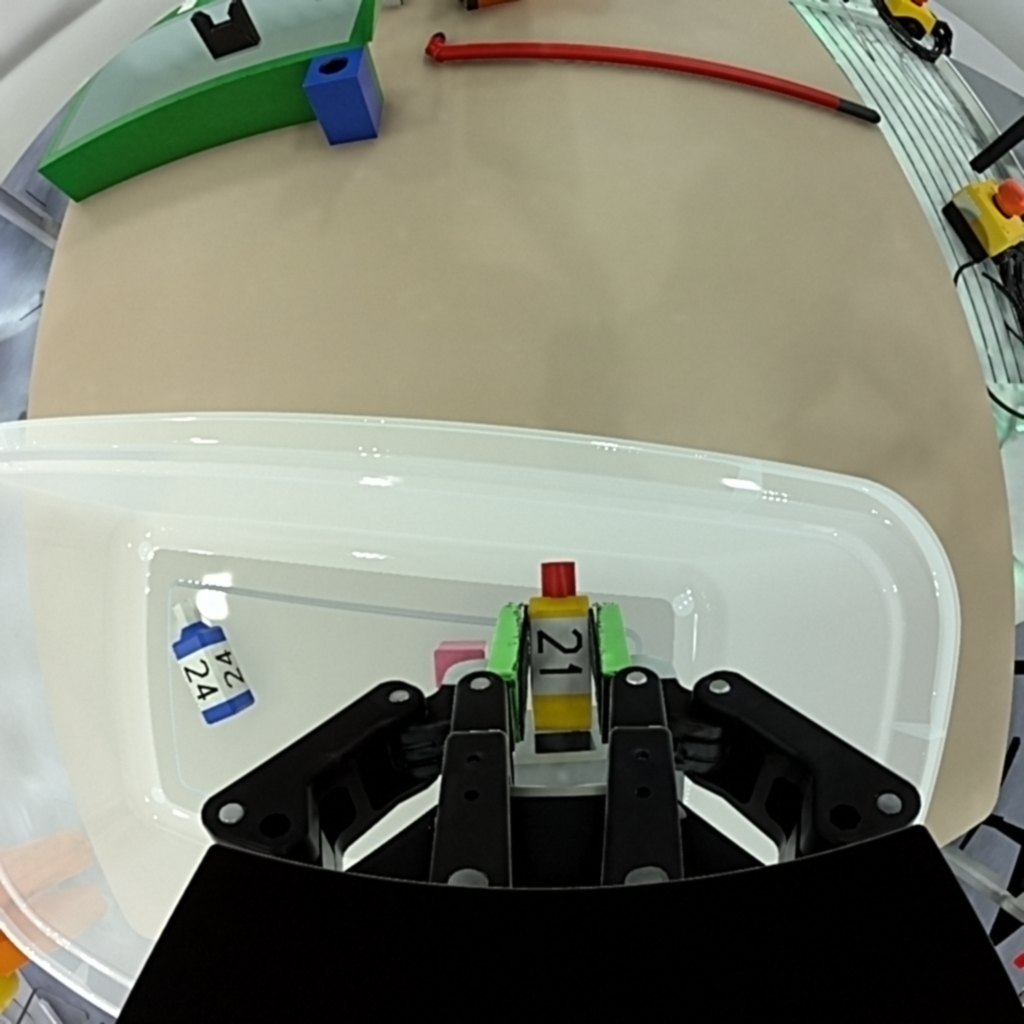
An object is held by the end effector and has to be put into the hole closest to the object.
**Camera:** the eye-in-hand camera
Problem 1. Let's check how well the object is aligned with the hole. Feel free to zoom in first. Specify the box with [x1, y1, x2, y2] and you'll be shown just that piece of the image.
[460, 550, 760, 850]
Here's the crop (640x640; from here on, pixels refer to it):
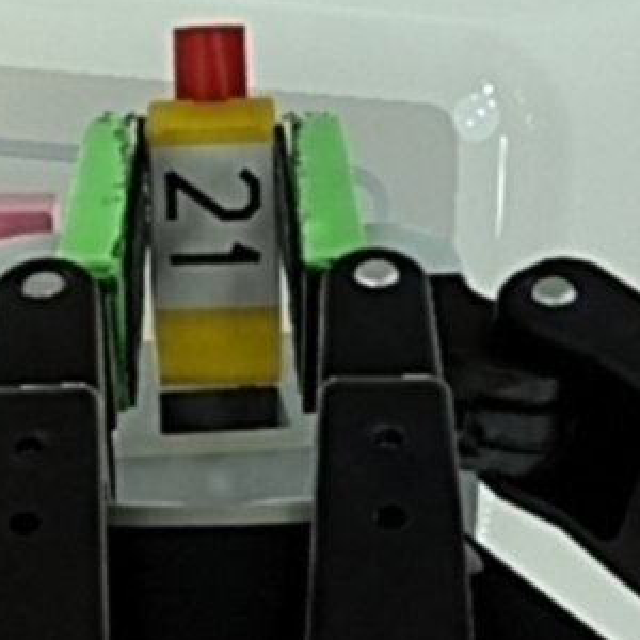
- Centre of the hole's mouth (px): (222, 409)
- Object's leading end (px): (219, 385)
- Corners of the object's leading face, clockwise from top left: (158, 383), (280, 380), (281, 387), (156, 390)
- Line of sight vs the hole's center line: 68°
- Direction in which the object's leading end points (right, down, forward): [0.03, 0.99, -0.15]
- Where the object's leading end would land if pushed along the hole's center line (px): (220, 422)
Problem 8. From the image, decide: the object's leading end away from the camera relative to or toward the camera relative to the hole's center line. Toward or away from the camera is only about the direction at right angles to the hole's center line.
Toward
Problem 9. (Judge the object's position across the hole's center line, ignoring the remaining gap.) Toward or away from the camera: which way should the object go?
Away from the camera
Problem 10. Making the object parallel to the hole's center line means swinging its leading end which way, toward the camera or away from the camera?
Away
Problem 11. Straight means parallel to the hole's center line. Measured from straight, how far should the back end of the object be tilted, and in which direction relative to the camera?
5°, toward the camera
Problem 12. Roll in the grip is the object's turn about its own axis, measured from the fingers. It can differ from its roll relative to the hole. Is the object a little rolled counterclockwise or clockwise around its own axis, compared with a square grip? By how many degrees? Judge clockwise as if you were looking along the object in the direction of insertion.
Clockwise, 1°
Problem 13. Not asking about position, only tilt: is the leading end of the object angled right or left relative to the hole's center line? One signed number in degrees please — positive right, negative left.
0
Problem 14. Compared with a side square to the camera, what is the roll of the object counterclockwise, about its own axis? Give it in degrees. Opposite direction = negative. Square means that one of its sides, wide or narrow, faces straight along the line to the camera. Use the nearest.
-1
